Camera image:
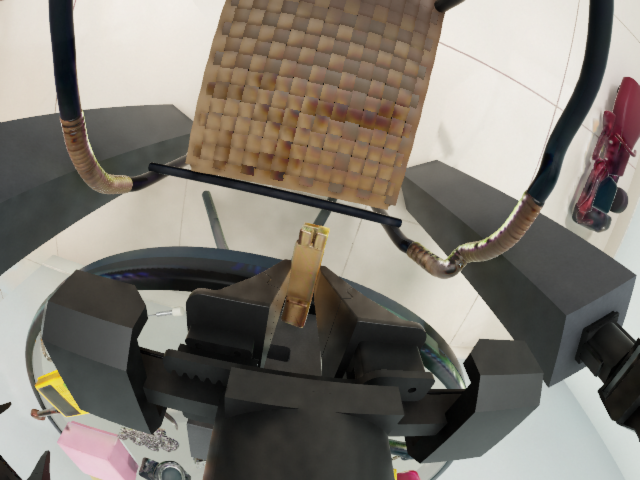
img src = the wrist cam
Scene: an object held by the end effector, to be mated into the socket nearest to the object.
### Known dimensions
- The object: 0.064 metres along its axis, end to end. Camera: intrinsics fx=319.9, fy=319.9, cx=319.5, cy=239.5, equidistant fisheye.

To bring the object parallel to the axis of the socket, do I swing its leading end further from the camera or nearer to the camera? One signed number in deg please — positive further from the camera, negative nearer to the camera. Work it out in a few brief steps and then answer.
If it were straight, the object would be seen about 52° from end-on
It's seen about 47° from end-on
Its rear end leans 52 - 47 = 5° nearer to the camera, so its leading end points further from the camera
Final answer: -5
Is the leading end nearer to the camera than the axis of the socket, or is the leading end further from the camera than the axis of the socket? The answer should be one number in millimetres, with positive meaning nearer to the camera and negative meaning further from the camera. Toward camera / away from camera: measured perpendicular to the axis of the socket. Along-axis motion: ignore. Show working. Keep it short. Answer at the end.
Leading end at [293, 320], socket at [277, 352]
Gap along the axis ≈ 31.2 mm
Pushed straight in, it lands at [285, 356]
Its miss has a component of 1.7 px nearer to the camera
Scale that way ≈ 1.02 px/mm
Offset = 1.7 / 1.02 = 1.7 mm
Final answer: 1.7
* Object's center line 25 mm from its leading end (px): [300, 289]
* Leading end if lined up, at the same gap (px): [284, 317]
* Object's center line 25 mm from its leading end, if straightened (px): [301, 287]
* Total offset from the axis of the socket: 6.0 mm
